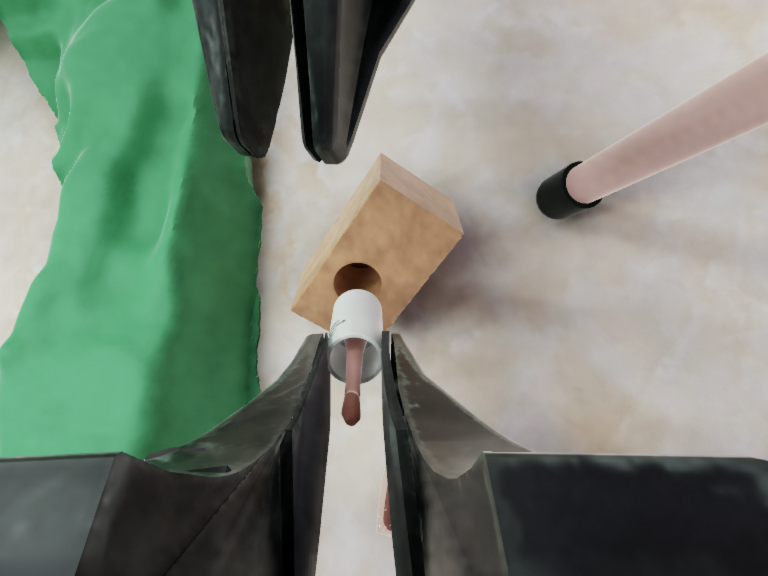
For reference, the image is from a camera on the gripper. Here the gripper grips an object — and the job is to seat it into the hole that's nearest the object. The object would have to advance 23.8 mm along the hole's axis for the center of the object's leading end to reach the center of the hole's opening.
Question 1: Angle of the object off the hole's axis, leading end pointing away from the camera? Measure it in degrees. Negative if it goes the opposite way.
+6.7
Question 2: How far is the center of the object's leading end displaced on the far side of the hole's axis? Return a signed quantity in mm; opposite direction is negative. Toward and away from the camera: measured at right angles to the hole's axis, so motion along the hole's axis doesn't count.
-3.6
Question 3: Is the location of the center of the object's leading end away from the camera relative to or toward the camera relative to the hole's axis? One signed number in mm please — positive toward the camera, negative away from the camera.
+3.6
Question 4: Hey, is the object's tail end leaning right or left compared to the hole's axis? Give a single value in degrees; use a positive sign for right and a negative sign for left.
+0.5
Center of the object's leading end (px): (357, 310)
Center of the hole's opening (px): (357, 284)
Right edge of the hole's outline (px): (381, 286)
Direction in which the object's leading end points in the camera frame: [-0.02, -0.38, 0.92]
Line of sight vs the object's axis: 24.9°
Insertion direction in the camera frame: [0.00, -0.49, 0.87]
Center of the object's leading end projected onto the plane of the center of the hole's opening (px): (360, 275)
